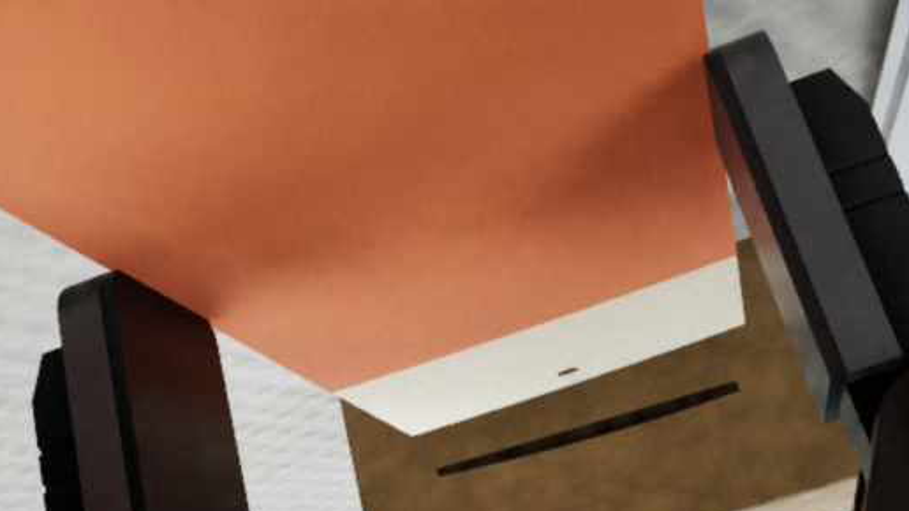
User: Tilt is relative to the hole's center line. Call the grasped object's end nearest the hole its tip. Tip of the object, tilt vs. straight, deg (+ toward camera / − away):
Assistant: -3°

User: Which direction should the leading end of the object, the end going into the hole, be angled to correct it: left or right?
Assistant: left
